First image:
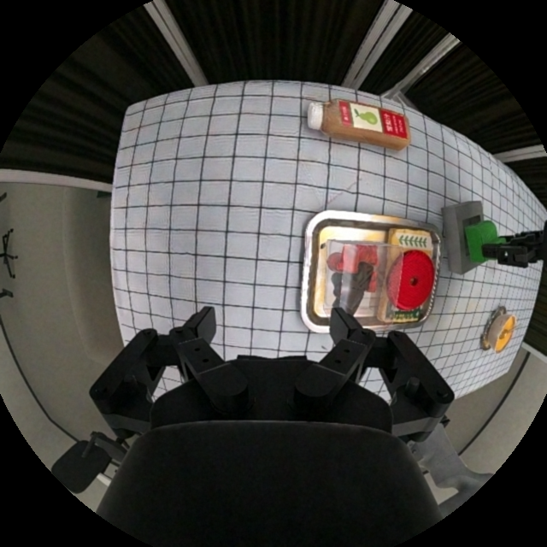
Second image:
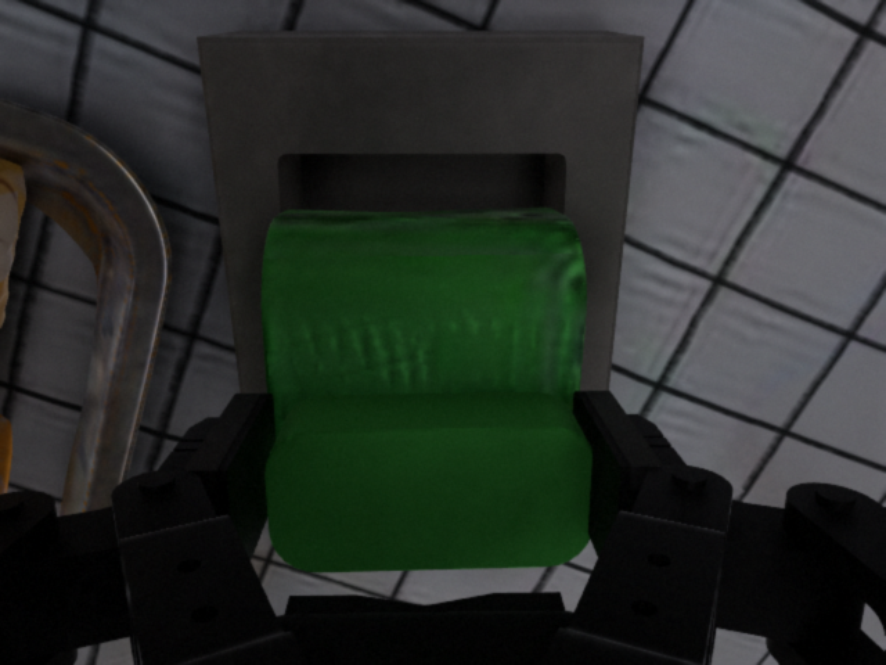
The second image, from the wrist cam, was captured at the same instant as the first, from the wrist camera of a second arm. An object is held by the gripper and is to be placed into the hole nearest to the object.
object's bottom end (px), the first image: [476, 240]
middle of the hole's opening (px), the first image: [473, 235]
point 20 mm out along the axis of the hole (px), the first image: [481, 236]
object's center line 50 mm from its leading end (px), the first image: [496, 239]
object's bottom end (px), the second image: [420, 338]
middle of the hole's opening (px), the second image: [423, 289]
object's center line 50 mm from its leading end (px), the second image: [421, 413]
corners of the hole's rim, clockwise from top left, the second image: [274, 153], [568, 153], [551, 405], [297, 407]
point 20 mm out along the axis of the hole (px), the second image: [422, 320]
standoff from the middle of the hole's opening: 6.5 mm
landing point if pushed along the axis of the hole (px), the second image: [420, 327]
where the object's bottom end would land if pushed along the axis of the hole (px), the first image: [473, 240]

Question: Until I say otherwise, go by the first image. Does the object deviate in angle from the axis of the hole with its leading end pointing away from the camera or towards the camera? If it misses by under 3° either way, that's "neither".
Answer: neither

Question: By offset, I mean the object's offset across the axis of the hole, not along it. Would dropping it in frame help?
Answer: No

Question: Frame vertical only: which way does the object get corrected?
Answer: Toward the top

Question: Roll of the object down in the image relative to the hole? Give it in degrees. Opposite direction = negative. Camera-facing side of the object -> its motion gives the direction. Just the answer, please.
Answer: 0

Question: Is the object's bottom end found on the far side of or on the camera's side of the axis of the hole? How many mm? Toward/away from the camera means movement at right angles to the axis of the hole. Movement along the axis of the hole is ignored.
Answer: far side, 2.1 mm

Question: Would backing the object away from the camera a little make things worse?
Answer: Yes

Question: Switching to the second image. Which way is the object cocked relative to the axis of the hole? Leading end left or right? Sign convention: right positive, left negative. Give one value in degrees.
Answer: -1

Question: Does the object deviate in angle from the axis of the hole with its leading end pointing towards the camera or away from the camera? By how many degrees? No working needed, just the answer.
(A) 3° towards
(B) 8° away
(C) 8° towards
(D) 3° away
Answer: B
